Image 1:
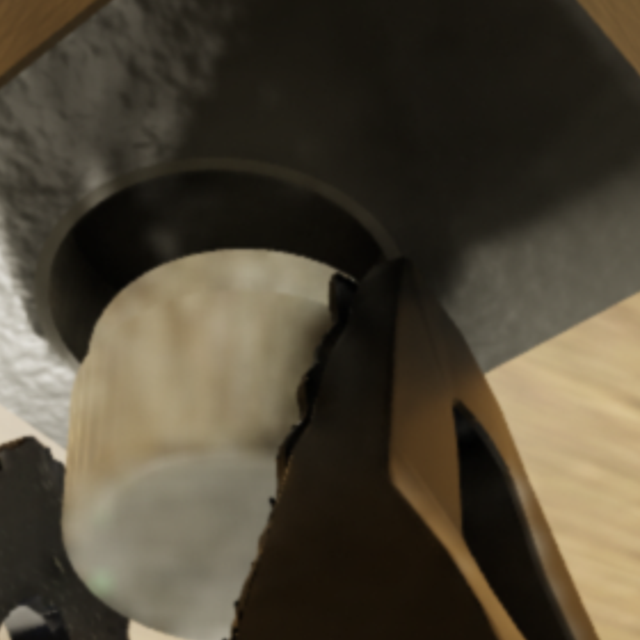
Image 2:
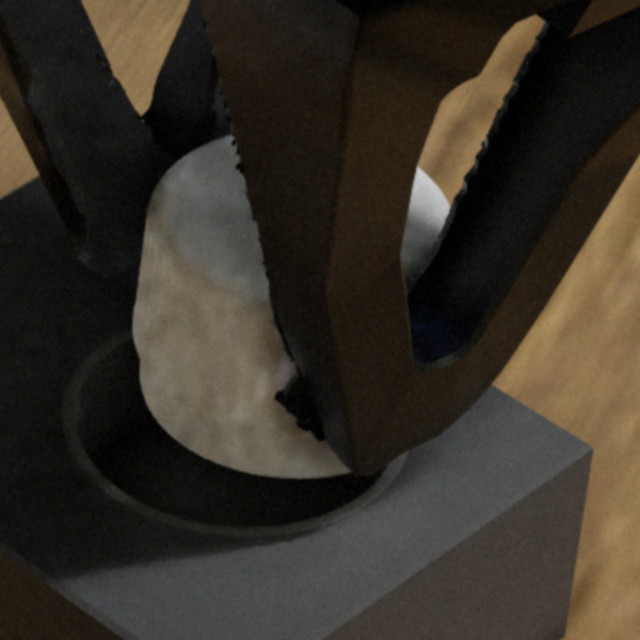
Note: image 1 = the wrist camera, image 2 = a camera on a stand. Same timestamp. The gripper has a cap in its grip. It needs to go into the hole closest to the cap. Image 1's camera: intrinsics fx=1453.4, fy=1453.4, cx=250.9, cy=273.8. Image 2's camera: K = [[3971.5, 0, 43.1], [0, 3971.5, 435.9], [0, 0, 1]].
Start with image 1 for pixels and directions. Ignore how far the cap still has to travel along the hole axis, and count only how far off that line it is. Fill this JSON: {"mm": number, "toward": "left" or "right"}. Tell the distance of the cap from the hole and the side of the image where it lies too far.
{"mm": 3, "toward": "right"}
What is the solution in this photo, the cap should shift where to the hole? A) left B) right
A
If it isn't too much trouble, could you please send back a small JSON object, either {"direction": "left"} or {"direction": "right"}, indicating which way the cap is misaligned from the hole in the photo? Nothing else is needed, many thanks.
{"direction": "right"}
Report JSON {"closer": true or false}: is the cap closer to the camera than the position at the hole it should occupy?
{"closer": false}
